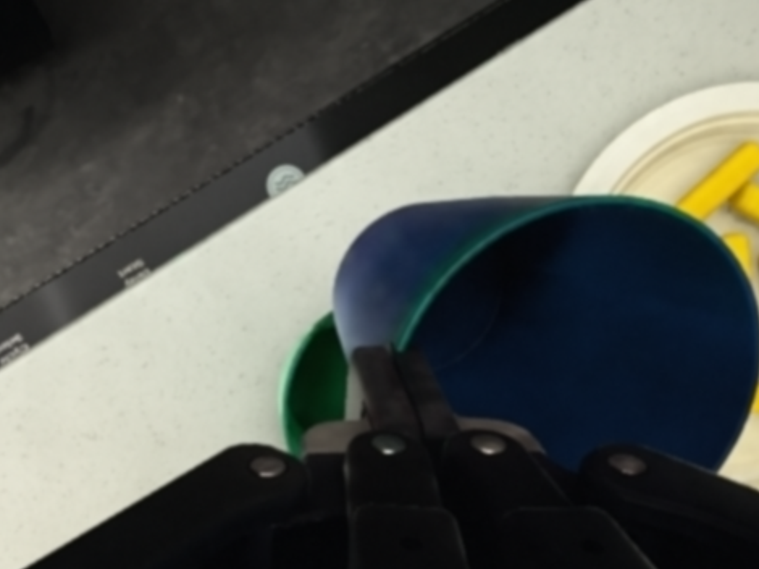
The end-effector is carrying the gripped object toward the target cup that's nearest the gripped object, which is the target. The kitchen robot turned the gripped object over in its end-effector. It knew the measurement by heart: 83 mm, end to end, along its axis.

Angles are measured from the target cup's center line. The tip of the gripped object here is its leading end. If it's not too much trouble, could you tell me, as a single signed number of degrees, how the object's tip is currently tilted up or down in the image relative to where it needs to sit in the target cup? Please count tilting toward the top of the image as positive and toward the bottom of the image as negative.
+14°
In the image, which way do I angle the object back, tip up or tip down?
Tip down
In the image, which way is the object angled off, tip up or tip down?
Tip up
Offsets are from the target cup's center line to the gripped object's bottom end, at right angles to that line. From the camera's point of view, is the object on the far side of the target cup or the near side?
The near side
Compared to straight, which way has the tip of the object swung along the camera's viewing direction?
Toward the camera
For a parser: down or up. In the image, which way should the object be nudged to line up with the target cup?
down
